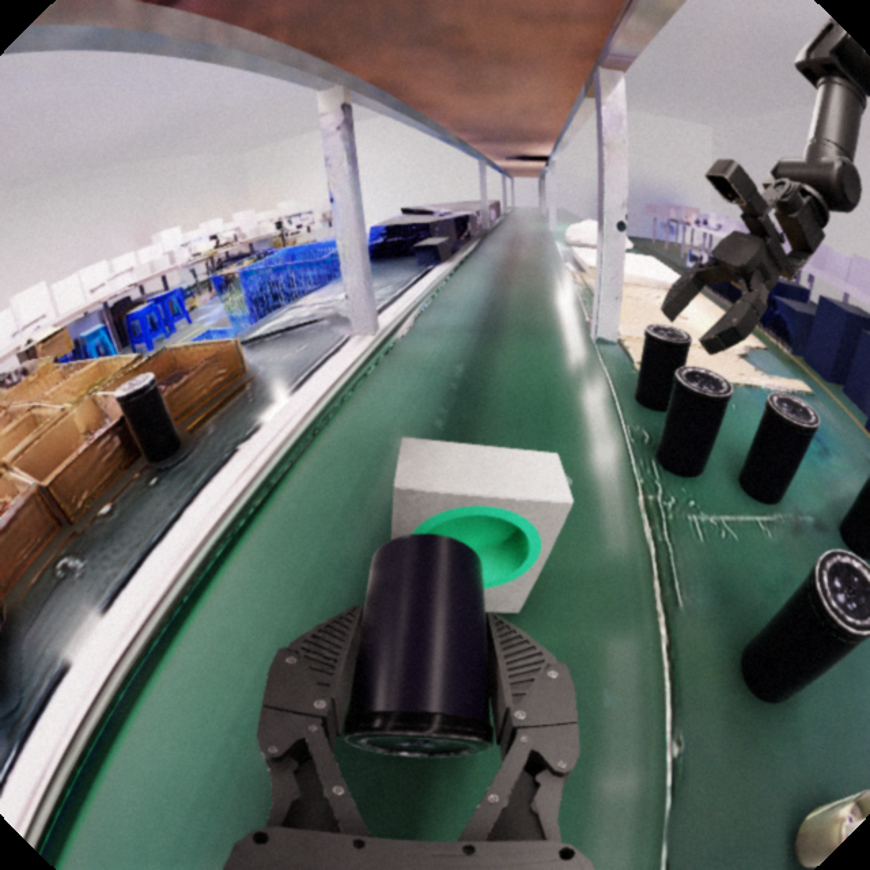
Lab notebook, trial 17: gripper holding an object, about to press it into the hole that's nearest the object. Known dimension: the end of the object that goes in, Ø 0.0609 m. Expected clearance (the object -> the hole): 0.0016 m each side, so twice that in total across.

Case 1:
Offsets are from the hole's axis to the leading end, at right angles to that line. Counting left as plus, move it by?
-26.6 mm
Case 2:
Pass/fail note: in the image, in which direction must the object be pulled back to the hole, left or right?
Right
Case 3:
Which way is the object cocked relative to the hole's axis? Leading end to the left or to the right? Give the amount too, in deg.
left, 0.2°
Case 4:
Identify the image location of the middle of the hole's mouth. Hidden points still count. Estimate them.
(474, 553)
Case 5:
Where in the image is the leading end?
(427, 568)
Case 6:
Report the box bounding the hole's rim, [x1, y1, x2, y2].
[419, 515, 529, 583]
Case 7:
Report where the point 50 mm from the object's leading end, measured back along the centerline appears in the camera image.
(422, 650)
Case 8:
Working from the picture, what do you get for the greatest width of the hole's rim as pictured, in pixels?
111 px
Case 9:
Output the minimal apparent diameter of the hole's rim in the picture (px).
68 px
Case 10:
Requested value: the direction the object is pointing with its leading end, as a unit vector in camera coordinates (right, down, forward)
[0.03, -0.58, 0.81]
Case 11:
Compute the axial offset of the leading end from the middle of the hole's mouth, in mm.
12.7 mm
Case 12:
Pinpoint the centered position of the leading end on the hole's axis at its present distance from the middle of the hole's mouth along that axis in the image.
(475, 570)
